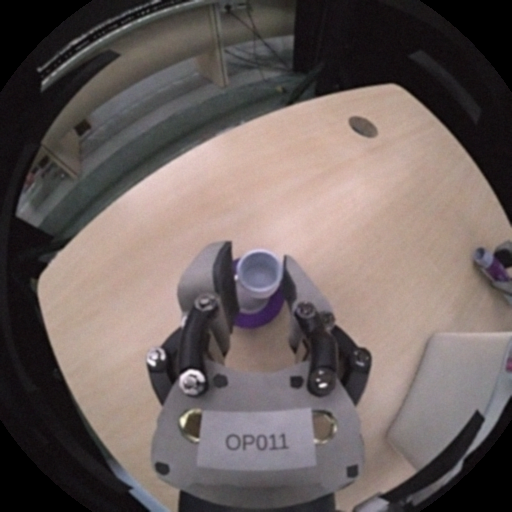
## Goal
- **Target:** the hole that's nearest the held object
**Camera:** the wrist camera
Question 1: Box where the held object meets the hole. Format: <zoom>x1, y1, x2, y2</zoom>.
<zoom>230, 240, 330, 340</zoom>
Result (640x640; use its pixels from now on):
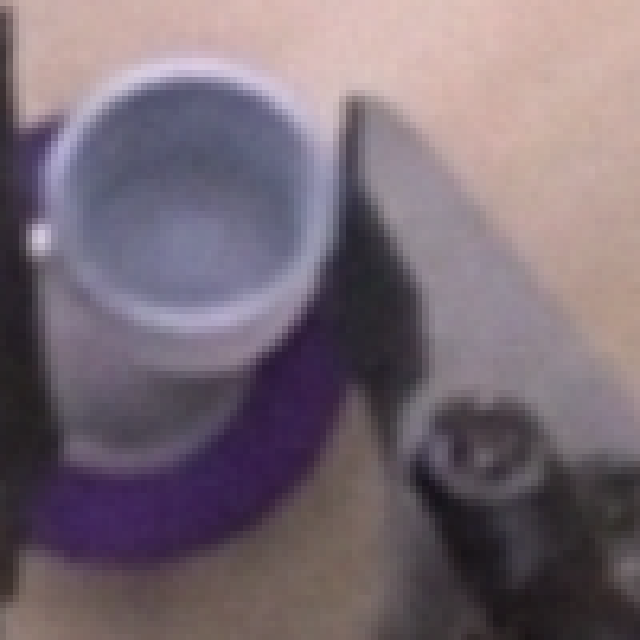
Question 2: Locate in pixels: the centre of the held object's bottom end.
[194, 271]
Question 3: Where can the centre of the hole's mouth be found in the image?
[120, 334]
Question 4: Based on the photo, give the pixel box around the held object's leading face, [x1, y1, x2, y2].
[85, 172, 304, 376]
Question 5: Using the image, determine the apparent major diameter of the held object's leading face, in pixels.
220
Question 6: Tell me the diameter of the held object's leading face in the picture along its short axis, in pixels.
204
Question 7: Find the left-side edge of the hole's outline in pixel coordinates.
[5, 333]
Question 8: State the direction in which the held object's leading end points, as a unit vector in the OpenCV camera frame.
[0.03, 0.47, 0.88]
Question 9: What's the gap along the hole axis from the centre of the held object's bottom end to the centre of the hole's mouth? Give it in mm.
Hard to tell from nearly end-on: roughly 2 to 20 mm. A side view would settle it.
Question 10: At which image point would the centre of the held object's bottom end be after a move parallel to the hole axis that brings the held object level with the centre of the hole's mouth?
[194, 283]
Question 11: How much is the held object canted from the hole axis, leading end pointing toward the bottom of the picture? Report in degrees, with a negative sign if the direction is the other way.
15
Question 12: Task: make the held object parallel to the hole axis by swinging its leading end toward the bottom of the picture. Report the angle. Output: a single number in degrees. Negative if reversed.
-15
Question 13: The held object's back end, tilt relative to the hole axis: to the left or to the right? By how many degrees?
0°
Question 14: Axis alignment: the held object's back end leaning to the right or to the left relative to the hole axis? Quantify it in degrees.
0°
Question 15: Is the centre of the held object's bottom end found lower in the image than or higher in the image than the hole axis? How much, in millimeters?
6.3 mm higher
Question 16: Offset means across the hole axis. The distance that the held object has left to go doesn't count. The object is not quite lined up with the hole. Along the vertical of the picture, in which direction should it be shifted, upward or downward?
Downward
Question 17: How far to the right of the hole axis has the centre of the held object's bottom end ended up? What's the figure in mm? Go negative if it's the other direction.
9.2
